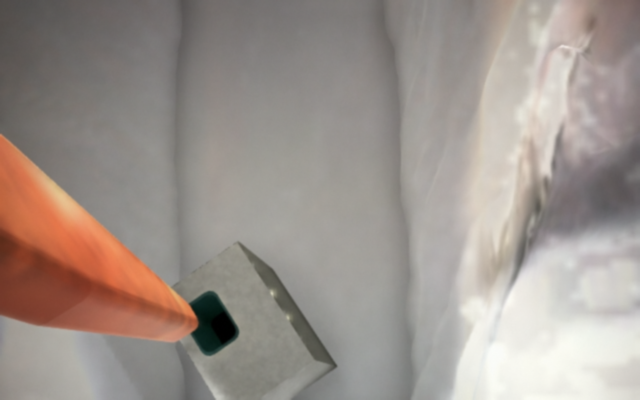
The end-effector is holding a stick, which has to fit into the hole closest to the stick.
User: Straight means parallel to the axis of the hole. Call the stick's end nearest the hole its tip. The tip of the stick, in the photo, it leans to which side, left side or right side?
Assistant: left
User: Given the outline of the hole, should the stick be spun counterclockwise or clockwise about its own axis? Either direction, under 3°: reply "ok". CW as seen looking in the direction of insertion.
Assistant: ok
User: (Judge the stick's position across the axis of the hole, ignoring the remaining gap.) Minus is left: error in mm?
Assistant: 2 mm
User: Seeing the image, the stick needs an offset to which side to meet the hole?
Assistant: The left
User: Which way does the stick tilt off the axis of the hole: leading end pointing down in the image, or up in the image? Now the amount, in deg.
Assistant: Down, 1°
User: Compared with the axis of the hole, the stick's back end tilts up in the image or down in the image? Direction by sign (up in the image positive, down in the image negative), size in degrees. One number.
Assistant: +1
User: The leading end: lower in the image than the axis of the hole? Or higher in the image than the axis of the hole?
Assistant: Lower
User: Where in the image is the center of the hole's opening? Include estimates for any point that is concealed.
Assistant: (209, 323)
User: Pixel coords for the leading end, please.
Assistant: (179, 322)
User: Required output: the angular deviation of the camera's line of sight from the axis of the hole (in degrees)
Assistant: 15°
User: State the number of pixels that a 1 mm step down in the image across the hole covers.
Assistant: 4.4
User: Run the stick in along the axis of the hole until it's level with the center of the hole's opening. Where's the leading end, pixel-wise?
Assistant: (219, 333)
